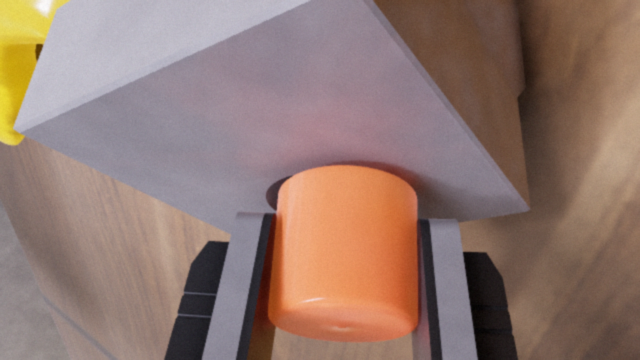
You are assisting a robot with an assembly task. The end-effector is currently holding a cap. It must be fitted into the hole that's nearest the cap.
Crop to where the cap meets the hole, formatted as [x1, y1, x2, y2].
[160, 30, 490, 360]
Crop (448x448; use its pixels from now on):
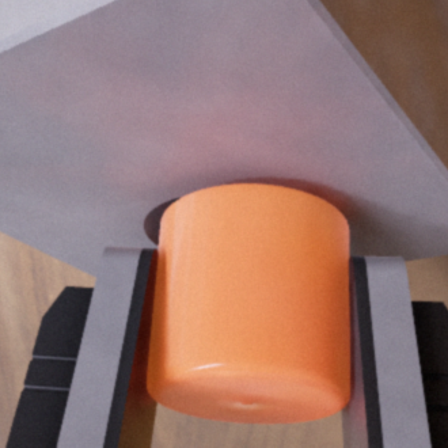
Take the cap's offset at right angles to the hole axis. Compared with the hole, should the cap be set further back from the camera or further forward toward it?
Further back
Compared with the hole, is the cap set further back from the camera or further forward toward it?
Further forward
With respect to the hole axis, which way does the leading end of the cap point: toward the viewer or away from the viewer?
Away
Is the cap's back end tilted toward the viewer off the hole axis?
Yes
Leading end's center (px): (254, 230)
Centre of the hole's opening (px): (233, 233)
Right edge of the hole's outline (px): (324, 238)
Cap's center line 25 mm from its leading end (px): (247, 403)
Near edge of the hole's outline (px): (234, 192)
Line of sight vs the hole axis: 66°
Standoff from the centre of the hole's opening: 2.9 mm
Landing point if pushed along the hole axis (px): (254, 212)
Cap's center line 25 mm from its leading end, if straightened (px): (246, 406)
